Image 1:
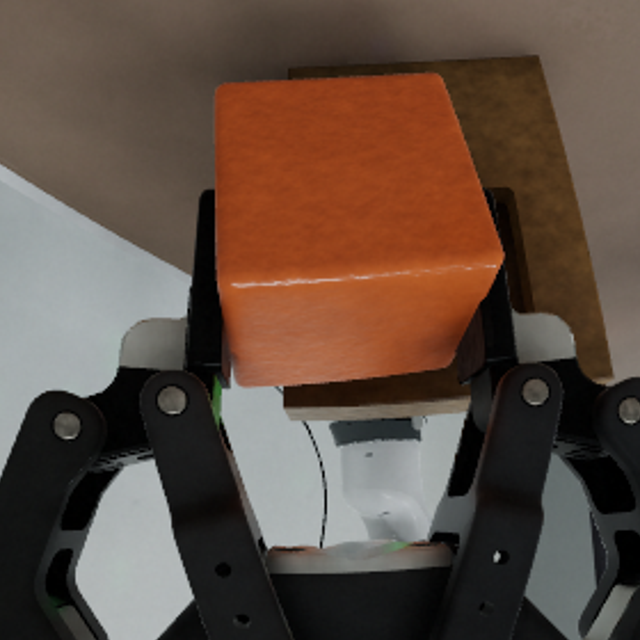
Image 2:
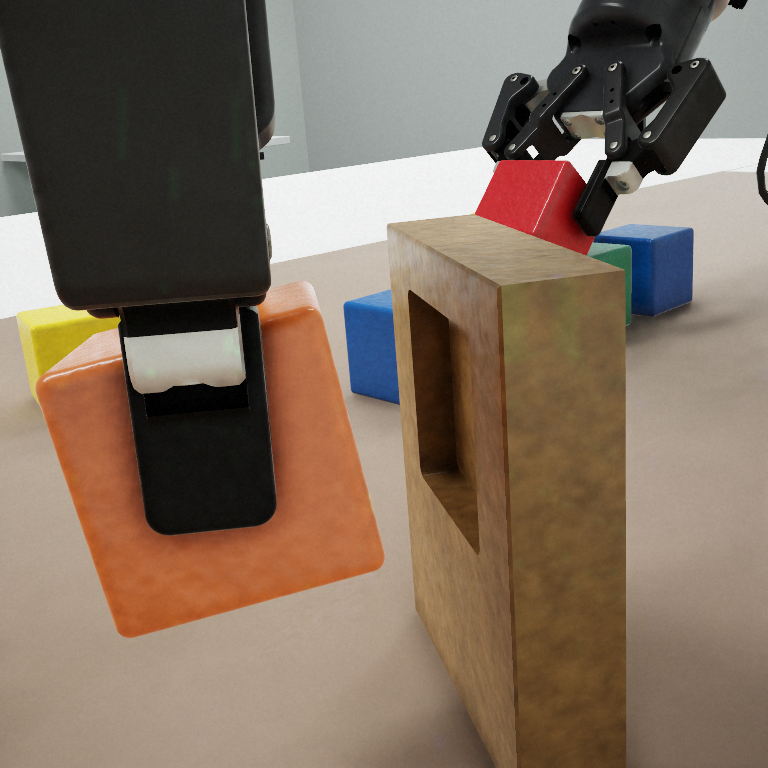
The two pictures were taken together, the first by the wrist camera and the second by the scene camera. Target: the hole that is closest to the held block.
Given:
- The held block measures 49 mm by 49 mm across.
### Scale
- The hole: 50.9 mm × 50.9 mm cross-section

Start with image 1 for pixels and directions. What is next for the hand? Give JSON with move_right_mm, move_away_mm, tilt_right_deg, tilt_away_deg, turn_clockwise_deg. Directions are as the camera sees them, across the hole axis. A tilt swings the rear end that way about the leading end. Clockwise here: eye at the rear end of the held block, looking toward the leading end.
{"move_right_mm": 27.7, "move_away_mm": 20.2, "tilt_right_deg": -4, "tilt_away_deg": -10, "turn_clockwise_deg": 6}
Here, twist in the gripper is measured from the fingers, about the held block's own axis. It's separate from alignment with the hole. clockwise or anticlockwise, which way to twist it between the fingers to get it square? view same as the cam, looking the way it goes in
clockwise
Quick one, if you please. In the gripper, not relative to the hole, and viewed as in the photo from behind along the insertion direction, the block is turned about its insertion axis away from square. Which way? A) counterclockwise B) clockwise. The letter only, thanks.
A
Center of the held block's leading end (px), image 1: [332, 291]
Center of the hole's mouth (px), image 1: [441, 268]
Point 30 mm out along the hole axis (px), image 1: [454, 223]
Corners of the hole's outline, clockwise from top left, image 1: [350, 196], [512, 186], [539, 342], [356, 358]
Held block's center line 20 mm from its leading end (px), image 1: [337, 246]
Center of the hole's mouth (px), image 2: [441, 413]
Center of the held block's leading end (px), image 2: [346, 409]
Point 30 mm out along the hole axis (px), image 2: [315, 432]
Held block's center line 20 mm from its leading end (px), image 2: [246, 436]
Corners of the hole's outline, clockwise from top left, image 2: [407, 287], [468, 333], [480, 559], [420, 474]
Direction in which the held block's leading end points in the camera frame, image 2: [0.97, -0.26, 0.05]
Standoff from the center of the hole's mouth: 2.7 cm
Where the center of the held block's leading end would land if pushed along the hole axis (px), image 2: [479, 390]
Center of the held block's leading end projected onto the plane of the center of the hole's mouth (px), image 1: [335, 323]
